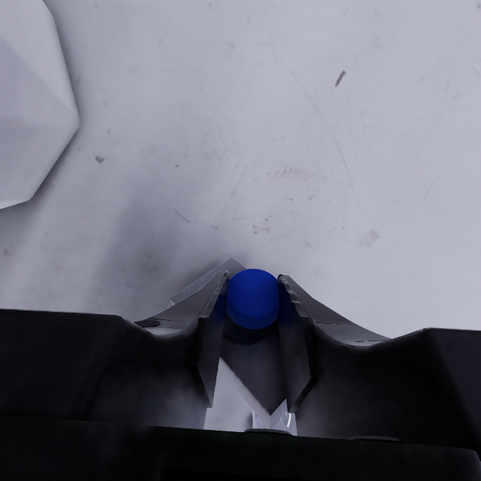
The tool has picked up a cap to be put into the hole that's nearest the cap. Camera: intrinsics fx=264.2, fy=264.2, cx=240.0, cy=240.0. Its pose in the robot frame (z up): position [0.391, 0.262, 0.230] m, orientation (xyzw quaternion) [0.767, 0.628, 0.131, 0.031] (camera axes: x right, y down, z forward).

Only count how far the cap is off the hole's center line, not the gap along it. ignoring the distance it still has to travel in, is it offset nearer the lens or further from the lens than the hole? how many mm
further from the lens, 5 mm
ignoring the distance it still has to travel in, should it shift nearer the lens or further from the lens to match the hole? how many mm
nearer the lens, 5 mm
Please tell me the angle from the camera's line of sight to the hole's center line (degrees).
32.6°
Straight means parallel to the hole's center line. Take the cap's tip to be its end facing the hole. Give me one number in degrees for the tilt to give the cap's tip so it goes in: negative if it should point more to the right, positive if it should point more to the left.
-3.5°
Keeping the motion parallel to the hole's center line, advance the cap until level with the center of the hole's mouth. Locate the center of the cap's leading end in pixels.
(253, 306)
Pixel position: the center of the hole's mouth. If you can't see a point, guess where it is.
(244, 315)
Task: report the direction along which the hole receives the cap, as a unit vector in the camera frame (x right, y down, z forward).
[0.07, 0.75, 0.66]
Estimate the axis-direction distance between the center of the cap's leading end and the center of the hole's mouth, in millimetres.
4 mm
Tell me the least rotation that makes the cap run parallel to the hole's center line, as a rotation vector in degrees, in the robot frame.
[1, -8, 2]
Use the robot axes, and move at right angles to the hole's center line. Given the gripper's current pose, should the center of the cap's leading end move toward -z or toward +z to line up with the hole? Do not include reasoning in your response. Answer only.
+z
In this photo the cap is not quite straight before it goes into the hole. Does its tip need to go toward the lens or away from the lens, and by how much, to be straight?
Toward the lens, 8.0°
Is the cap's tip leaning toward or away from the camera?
It's leaning away from the camera.
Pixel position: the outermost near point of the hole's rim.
(247, 344)
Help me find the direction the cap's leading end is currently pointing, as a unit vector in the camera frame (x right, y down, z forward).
[0.00, 0.65, 0.76]
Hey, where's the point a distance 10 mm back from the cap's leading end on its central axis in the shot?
(253, 293)
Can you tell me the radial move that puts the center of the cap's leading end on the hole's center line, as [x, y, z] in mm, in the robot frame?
[2.0, -6.1, 3.9]
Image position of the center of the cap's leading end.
(253, 302)
